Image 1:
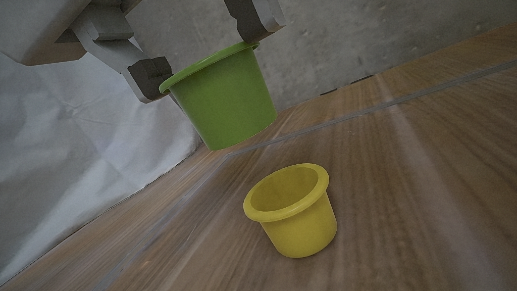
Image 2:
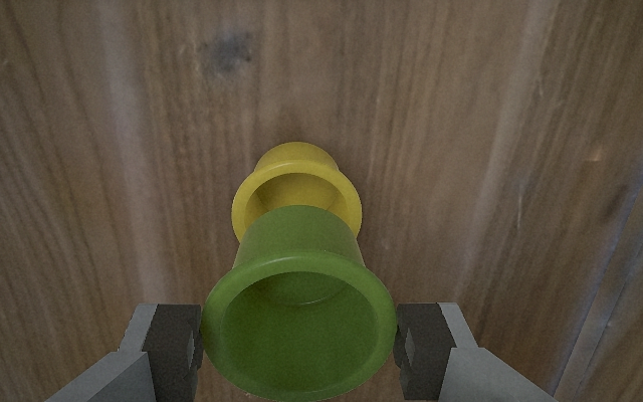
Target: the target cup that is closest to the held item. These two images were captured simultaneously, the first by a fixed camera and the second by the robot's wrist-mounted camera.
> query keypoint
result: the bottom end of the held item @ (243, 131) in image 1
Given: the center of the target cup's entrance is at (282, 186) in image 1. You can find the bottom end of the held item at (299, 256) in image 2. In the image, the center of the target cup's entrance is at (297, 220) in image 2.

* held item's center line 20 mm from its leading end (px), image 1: (224, 95)
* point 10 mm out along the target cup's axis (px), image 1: (276, 172)
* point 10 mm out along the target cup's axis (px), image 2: (297, 233)
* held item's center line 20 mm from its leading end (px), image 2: (299, 296)
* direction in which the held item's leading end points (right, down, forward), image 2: [-0.05, -0.47, 0.88]
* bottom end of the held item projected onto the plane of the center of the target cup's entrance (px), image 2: (298, 193)
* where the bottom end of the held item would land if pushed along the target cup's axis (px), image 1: (277, 199)
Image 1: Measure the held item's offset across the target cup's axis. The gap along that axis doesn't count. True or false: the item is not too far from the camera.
True
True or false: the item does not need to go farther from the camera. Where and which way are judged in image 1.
False
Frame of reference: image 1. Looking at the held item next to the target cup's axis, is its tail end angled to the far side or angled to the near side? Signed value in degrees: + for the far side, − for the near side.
-1
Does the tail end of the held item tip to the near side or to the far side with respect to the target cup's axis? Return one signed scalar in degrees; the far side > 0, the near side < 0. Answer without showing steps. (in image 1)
-1
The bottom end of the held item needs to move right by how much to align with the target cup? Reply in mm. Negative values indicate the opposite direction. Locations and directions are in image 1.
6
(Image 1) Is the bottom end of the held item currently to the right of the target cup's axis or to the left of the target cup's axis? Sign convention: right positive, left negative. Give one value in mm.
-6
